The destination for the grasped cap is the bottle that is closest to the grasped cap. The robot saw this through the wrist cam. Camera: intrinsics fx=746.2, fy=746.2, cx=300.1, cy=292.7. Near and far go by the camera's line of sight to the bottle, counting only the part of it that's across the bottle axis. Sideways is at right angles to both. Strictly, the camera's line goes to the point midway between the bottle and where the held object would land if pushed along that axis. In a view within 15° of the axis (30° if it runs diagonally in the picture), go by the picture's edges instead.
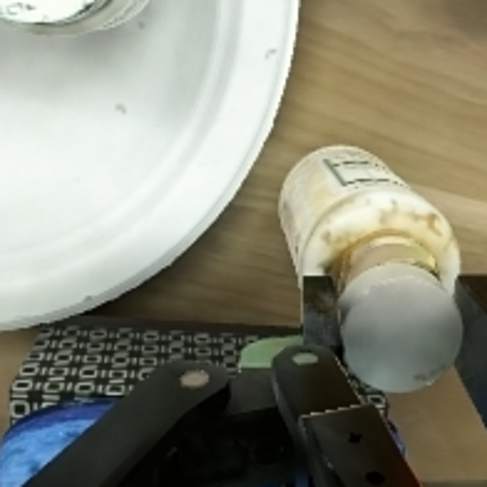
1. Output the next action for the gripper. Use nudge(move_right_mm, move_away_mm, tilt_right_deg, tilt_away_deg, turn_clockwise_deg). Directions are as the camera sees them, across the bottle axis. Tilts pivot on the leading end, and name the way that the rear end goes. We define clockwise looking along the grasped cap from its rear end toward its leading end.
nudge(3.7, -1.0, 0, 5, 0)
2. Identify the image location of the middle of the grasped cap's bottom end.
(392, 320)
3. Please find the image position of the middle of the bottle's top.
(400, 301)
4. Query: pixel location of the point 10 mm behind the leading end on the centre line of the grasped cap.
(401, 335)
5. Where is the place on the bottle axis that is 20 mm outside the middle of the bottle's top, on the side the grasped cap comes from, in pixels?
(423, 337)
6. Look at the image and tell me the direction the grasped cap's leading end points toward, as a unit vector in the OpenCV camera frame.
[-0.06, -0.30, 0.95]
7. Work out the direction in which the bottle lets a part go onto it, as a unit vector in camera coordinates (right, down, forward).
[-0.11, -0.36, 0.93]
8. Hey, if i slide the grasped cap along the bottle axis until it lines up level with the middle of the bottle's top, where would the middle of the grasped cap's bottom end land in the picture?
(388, 313)
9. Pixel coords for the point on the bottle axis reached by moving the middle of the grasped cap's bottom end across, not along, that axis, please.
(404, 308)
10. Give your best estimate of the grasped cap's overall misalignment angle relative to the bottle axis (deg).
5 degrees
